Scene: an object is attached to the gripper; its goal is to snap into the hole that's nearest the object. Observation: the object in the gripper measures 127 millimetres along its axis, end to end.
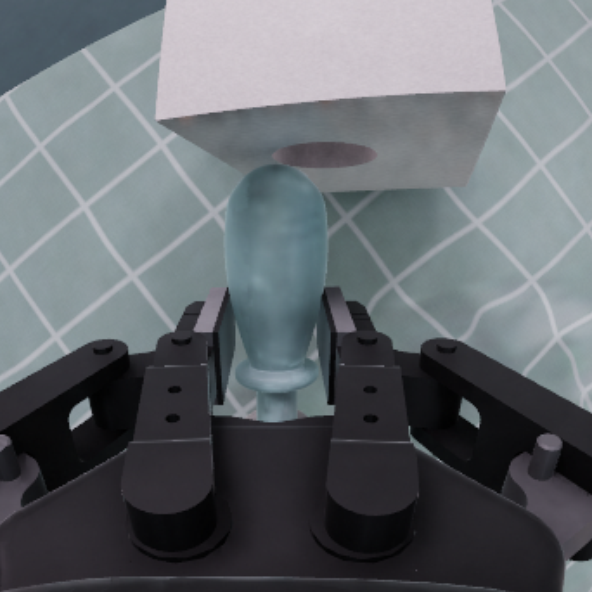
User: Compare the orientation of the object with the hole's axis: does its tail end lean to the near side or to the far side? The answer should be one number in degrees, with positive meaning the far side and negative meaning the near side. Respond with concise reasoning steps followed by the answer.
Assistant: If it were straight, the object would be seen about 76° from end-on
It's seen about 85° from end-on
Its tail end leans 85 - 76 = 9° to the far side, so its leading end points to the near side
=> +9
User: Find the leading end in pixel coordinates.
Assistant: (276, 163)
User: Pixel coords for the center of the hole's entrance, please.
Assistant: (324, 156)
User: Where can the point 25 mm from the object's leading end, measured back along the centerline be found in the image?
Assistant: (276, 245)
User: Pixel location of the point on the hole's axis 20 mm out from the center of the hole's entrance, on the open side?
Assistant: (325, 220)
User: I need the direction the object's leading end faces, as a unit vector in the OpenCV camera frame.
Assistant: [0.00, -1.00, -0.06]
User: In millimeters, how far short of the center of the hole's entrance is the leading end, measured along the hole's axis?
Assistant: 2.4 mm
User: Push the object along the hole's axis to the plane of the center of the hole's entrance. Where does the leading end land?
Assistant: (276, 155)
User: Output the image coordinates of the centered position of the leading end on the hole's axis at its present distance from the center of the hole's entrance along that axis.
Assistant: (325, 163)
